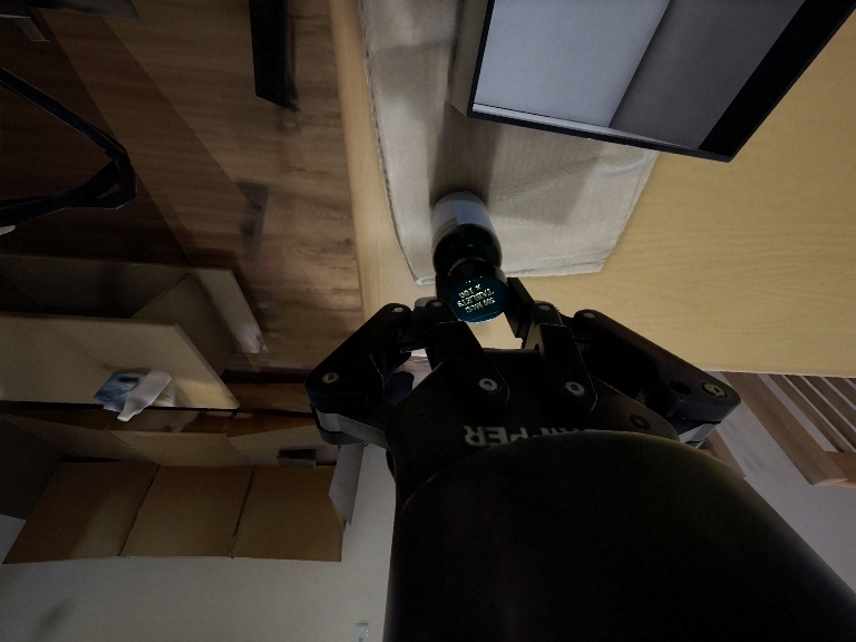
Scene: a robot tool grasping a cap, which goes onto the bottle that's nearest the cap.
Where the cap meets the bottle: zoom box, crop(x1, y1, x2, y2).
crop(420, 220, 540, 340)
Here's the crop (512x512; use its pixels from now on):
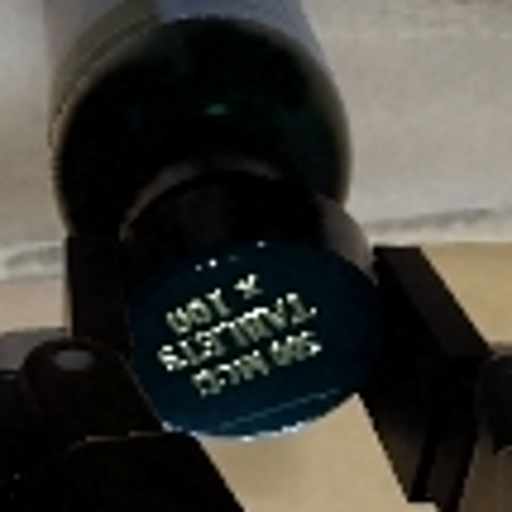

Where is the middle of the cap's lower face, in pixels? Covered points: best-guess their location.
(236, 287)

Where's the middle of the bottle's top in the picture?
(219, 261)

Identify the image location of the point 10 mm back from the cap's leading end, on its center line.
(243, 333)

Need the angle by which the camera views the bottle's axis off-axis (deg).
35 deg

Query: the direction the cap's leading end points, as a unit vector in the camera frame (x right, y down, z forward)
[0.03, -0.75, 0.66]

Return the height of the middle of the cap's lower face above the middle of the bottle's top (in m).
0.0028 m

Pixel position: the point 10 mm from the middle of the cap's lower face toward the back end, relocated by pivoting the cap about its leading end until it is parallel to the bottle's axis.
(246, 327)

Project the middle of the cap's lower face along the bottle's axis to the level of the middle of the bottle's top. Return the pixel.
(234, 276)

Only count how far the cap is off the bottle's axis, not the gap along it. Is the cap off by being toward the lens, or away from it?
Away from the lens, 3.4 mm.

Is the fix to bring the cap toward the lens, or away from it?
Toward the lens, 3.4 mm.

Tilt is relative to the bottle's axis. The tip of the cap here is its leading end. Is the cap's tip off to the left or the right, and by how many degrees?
The right, 3°

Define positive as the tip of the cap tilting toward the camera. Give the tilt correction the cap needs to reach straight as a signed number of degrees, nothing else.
-5
